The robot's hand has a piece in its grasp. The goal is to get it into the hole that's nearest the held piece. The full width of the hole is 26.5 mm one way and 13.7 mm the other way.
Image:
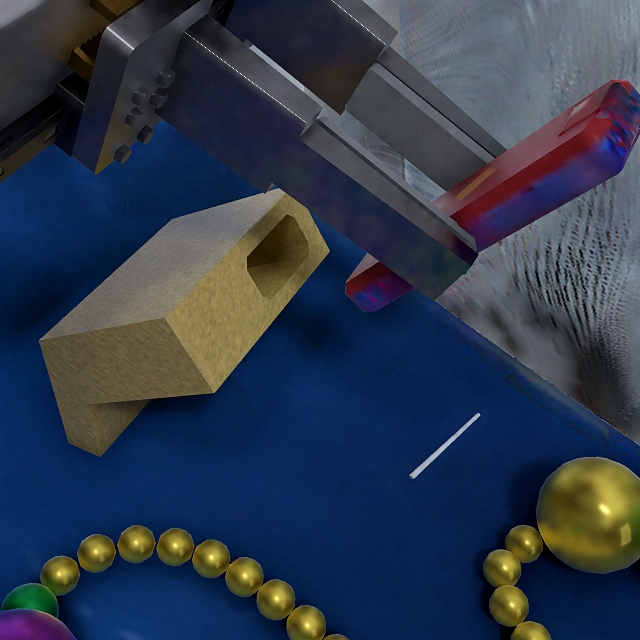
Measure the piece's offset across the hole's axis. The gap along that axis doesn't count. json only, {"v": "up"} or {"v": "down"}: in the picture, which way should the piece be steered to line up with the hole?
{"v": "up"}
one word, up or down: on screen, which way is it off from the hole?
down
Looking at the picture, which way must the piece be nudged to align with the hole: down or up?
Up
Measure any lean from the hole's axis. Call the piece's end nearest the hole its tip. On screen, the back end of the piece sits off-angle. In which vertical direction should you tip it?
Down
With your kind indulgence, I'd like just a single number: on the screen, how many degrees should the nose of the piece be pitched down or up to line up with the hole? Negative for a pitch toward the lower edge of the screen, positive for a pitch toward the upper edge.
+15°
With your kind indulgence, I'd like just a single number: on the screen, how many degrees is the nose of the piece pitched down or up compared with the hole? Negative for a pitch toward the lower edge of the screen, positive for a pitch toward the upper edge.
-15°
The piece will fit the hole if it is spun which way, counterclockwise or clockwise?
clockwise
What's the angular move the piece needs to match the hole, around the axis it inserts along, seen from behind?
3 degrees clockwise
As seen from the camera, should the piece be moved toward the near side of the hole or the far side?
near
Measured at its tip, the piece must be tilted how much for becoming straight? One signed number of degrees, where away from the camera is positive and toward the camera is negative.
-14°
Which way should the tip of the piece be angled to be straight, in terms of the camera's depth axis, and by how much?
Toward the camera, 14°
